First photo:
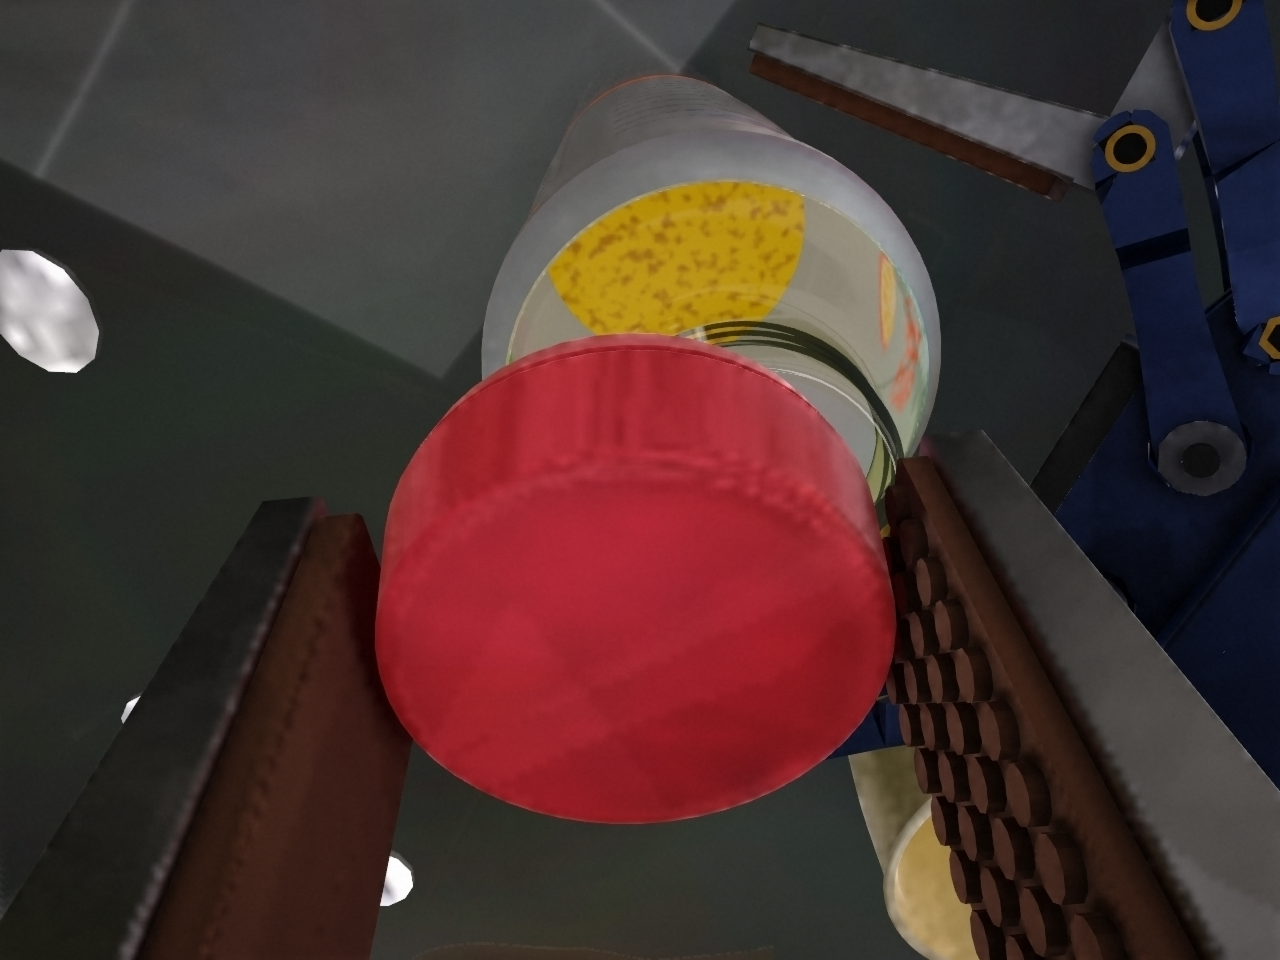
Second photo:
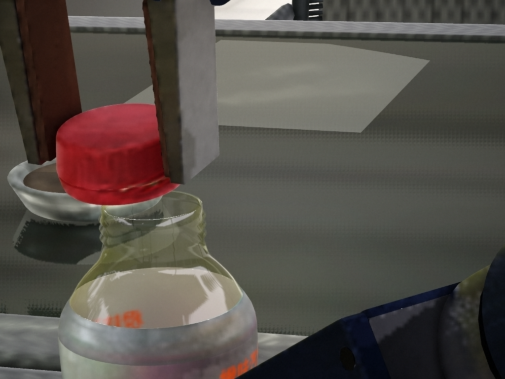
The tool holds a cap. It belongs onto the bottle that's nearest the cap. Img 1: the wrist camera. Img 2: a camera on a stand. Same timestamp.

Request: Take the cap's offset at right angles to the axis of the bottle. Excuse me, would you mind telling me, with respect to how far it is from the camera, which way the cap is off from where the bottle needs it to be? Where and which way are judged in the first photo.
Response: Too near the camera
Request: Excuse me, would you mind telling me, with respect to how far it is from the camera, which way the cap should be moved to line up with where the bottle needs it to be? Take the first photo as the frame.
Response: Farther from the camera
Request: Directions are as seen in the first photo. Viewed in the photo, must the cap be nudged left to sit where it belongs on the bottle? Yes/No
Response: No
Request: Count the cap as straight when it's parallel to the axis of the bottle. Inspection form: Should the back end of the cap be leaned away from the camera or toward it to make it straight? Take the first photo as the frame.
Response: The back end should be leaned 8° toward the camera.
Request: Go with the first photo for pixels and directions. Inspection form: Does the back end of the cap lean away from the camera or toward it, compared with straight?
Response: The back end leans 8° away from the camera.
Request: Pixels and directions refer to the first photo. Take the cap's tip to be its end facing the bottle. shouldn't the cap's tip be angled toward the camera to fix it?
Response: no
